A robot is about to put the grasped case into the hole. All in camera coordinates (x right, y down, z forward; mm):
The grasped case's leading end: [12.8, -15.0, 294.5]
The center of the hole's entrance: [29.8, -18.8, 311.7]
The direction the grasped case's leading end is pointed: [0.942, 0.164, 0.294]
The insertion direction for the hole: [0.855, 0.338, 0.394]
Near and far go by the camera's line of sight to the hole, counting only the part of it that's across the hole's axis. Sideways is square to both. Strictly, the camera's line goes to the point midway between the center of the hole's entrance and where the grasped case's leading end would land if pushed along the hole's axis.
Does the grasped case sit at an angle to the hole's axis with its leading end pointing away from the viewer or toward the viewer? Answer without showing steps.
toward
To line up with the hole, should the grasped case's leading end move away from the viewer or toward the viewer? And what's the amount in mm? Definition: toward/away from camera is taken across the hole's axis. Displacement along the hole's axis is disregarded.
10.9 mm away
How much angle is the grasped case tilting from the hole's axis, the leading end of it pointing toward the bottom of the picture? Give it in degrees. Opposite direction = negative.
-12
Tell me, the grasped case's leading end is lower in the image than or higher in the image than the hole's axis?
lower
